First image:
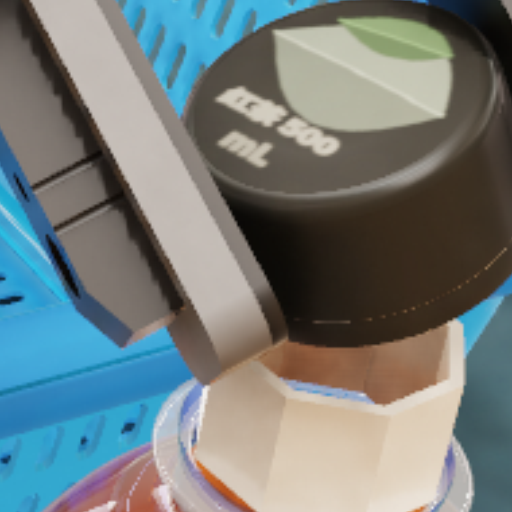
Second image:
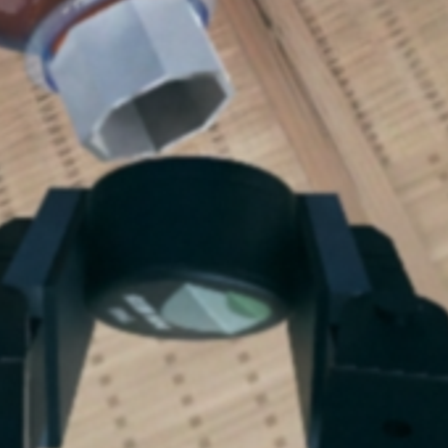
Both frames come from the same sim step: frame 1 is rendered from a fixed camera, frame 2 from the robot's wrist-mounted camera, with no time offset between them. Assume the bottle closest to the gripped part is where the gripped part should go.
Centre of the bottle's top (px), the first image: (344, 333)
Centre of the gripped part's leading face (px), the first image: (375, 233)
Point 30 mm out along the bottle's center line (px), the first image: (405, 68)
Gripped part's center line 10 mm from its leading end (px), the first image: (352, 153)
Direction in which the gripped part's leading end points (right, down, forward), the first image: [0.27, 0.76, 0.59]
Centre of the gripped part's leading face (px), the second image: (192, 200)
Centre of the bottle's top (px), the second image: (161, 118)
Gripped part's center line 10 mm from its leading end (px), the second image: (190, 265)
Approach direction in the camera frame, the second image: [-0.40, -0.83, 0.39]
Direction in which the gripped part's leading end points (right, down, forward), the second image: [0.01, -0.88, 0.47]
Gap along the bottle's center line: 13.3 mm
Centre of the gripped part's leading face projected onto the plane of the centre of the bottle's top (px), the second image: (158, 125)
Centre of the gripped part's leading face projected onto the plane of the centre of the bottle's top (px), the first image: (348, 347)

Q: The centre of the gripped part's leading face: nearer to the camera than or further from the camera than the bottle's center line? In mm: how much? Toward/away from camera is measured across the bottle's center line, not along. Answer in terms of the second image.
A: 2.0 mm further

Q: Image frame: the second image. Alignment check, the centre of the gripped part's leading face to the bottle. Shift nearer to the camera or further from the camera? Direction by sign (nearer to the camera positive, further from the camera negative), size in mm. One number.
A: 2.0

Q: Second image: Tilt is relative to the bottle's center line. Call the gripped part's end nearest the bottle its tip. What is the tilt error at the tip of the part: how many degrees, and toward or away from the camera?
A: 7.1° away from the camera

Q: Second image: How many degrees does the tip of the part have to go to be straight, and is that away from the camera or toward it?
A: 7.1°, toward the camera

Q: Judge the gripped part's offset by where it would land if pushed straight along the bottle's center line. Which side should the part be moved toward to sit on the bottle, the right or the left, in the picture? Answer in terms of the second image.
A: right

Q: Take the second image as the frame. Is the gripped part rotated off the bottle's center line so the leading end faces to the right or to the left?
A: Right

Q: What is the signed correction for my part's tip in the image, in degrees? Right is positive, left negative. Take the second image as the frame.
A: -23.4°

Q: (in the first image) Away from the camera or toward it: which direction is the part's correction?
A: Away from the camera.
